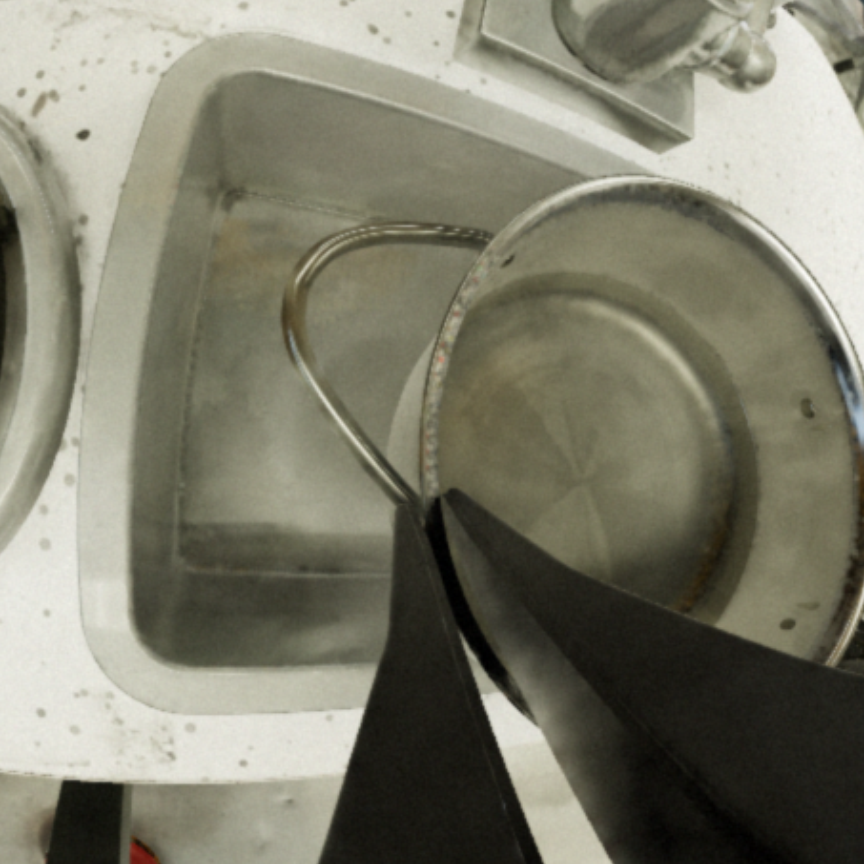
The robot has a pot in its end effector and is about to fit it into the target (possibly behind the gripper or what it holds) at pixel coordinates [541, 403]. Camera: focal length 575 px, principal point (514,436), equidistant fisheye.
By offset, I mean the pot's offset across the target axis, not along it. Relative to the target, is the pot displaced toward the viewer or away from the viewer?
Away from the viewer
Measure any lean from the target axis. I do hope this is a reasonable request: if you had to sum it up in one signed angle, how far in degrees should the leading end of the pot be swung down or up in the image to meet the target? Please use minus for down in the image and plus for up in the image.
+11.0°
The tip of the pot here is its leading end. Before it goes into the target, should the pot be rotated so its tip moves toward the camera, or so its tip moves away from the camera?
It should be rotated so its tip moves toward the camera.
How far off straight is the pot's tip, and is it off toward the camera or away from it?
7.8°, away from the camera
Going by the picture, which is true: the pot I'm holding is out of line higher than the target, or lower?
lower
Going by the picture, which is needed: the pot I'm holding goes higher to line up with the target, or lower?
higher
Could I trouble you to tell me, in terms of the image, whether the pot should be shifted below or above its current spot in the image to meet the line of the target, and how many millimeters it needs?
Above, 22.3 mm
